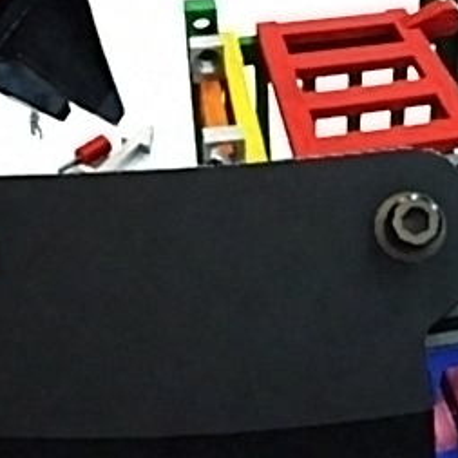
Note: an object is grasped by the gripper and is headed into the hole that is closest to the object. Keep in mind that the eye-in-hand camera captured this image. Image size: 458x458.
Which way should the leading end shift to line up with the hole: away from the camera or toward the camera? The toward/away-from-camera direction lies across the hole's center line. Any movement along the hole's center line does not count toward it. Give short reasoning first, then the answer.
Leading end at [214, 152], hole at [225, 156]
Gap along the axis ≈ 3.7 mm
Pushed straight in, it lands at [213, 146]
Its miss has a component of 11.7 px toward the camera
Scale that way ≈ 2.33 px/mm
Offset = 11.7 / 2.33 = 5.0 mm
Final answer: Away

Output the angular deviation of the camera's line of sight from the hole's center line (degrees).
38°

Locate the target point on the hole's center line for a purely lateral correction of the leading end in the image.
[227, 162]
